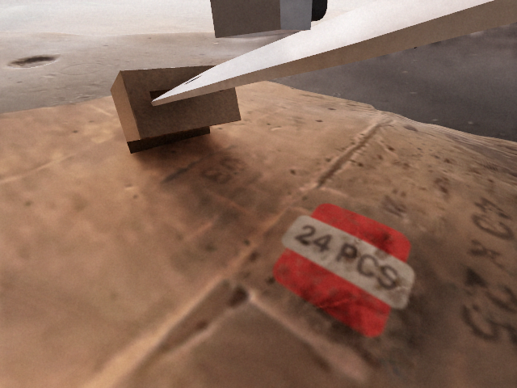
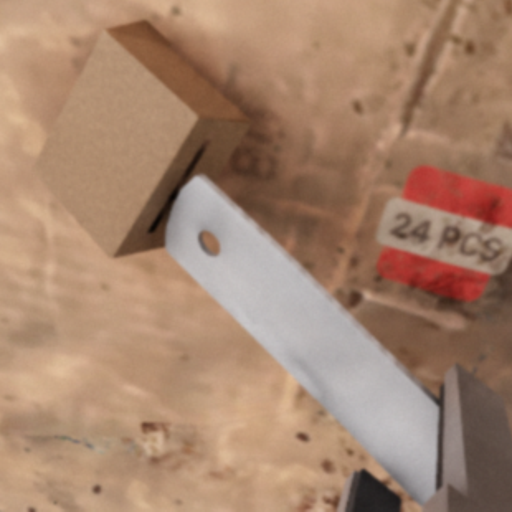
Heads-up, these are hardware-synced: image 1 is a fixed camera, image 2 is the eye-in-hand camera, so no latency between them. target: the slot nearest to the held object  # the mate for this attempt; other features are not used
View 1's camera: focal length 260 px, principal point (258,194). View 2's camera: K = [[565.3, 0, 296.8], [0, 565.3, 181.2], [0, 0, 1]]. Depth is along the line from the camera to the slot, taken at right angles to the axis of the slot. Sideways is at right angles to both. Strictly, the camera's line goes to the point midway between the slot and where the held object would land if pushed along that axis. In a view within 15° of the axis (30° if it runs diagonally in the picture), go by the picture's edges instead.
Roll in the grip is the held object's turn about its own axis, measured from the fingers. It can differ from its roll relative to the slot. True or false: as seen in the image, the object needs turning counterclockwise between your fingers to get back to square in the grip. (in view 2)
False

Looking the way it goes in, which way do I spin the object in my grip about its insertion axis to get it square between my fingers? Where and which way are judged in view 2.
Clockwise

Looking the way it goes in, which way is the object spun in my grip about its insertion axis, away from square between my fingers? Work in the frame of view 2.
Counterclockwise

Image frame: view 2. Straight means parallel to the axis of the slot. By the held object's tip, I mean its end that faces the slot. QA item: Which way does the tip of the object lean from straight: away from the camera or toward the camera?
The tip leans 5.2° toward the camera.

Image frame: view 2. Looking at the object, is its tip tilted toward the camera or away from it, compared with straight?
toward

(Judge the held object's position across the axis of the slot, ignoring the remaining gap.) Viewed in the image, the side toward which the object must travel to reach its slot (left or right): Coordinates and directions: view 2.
Right

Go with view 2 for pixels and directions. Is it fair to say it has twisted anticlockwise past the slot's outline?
Yes

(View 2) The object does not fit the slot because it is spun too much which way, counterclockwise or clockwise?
counterclockwise

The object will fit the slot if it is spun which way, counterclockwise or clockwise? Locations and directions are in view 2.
clockwise
